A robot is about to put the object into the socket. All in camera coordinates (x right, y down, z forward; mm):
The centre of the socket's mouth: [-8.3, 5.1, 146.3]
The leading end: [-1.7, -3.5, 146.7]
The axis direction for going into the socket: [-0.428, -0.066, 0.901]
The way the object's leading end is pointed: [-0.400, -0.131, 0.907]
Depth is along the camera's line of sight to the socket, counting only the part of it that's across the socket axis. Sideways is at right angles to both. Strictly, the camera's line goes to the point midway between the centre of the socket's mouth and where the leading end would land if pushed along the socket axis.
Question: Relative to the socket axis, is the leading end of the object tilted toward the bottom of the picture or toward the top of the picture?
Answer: Up
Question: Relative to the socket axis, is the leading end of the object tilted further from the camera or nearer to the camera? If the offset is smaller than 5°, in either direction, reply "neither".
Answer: neither
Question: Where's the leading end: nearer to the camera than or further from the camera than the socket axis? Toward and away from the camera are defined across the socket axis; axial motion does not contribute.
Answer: Further
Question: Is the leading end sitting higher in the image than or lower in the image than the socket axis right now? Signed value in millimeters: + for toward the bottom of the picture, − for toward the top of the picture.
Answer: -9.5
